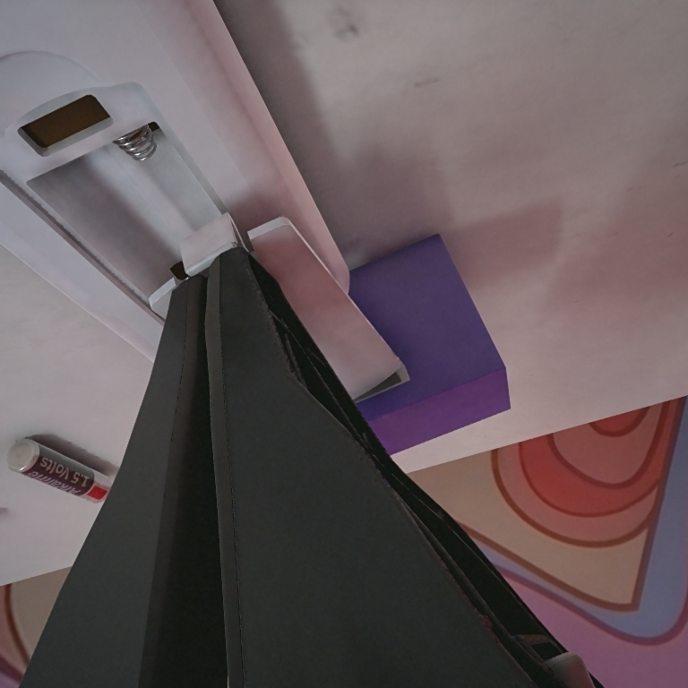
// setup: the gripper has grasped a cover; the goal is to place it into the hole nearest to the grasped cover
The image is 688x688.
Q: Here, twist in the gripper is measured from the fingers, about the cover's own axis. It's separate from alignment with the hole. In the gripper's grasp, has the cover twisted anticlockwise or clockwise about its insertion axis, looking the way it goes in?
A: Anticlockwise

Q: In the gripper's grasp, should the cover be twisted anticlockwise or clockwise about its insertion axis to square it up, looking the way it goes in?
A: Clockwise

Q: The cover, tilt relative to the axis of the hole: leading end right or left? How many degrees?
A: Right, 5°

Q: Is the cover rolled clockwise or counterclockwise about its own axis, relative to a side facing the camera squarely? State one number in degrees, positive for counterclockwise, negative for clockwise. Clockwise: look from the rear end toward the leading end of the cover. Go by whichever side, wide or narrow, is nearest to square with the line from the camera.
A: -21

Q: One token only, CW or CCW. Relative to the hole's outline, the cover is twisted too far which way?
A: CCW

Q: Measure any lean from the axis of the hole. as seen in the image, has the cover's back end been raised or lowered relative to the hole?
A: it's been lowered.

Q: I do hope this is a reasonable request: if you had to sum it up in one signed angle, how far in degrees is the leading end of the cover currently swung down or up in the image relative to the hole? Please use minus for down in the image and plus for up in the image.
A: +2°

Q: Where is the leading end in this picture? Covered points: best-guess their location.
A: [357, 392]

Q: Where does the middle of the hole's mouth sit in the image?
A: [342, 393]

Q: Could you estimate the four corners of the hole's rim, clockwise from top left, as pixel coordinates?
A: [285, 403], [393, 359], [402, 382], [291, 427]

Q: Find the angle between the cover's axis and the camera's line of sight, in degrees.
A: 28°

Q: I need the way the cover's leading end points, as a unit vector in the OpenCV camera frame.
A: [0.37, 0.39, 0.84]

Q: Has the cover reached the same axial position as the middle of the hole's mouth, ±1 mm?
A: Yes

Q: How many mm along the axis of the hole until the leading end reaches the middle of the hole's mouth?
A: 0 mm

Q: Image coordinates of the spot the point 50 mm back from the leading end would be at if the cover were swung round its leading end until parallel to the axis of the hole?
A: [278, 278]

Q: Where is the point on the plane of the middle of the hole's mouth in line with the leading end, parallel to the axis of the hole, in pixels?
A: [357, 392]

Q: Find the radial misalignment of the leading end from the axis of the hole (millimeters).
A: 4 mm
